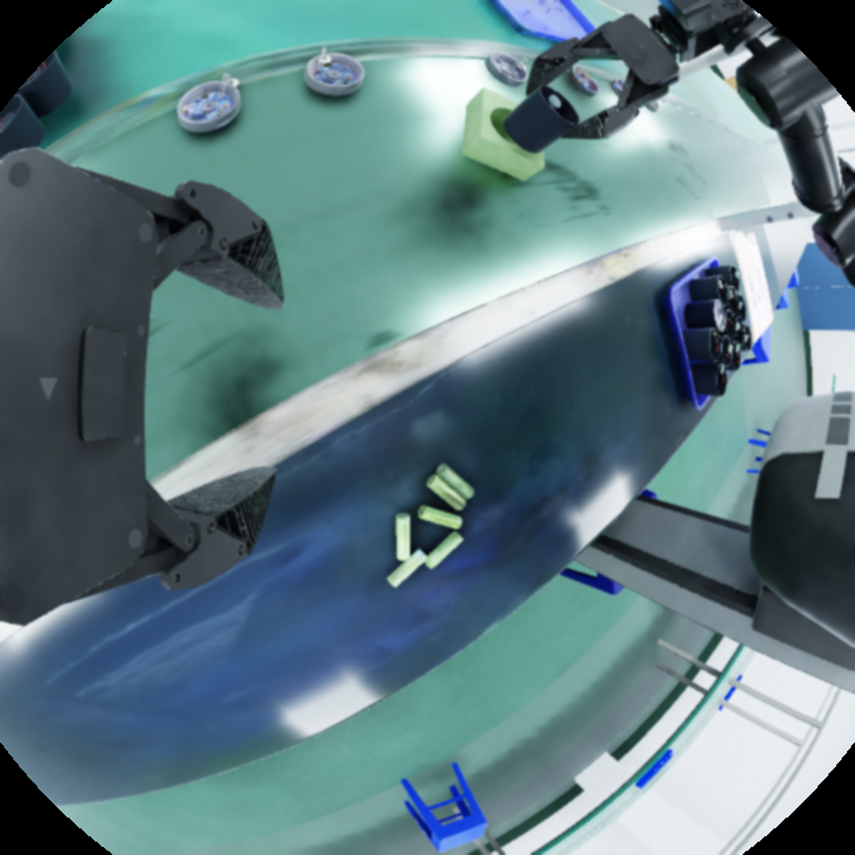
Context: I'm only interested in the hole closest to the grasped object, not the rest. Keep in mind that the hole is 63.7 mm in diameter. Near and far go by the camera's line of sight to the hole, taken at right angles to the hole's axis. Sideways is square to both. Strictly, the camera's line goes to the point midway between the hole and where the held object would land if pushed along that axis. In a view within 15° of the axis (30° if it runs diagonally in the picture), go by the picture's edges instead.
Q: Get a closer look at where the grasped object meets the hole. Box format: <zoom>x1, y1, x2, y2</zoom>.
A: <zoom>450, 60, 590, 200</zoom>
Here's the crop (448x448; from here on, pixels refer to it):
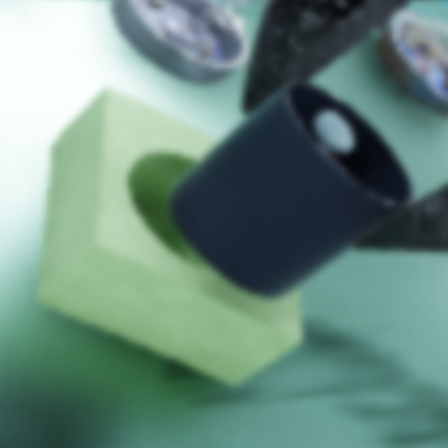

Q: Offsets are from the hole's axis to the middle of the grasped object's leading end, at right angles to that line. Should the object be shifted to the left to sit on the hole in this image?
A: Yes

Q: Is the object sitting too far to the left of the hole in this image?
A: No

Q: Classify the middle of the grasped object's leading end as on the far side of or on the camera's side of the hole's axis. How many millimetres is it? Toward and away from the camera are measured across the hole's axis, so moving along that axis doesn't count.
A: Can't tell exactly from this view: somewhere between 10.0 mm to the camera's side and 3.0 mm to the far side. I'd look again from closer, or from another side.

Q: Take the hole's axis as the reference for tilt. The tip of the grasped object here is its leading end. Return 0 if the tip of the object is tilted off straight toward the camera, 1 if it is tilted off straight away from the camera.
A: 0

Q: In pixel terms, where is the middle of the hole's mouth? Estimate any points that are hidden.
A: (198, 212)

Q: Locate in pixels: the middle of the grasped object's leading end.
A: (230, 239)

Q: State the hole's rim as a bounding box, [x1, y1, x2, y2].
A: [128, 151, 263, 276]

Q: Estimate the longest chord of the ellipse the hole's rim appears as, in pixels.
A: 161 px

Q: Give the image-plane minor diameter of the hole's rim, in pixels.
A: 90 px

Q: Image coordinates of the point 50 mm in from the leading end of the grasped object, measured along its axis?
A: (317, 169)

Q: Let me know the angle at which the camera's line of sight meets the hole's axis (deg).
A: 53 degrees

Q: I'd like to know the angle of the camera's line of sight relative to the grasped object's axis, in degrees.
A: 62 degrees

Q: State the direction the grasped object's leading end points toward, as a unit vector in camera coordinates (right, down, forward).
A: [-0.46, 0.03, 0.89]

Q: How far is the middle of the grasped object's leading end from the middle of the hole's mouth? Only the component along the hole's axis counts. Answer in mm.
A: 5.0 mm

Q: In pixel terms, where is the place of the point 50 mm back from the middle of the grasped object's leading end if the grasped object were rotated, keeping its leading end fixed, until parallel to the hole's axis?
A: (312, 177)

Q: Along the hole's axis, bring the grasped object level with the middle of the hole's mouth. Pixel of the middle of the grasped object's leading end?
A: (223, 245)

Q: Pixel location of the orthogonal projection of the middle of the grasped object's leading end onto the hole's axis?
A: (205, 206)
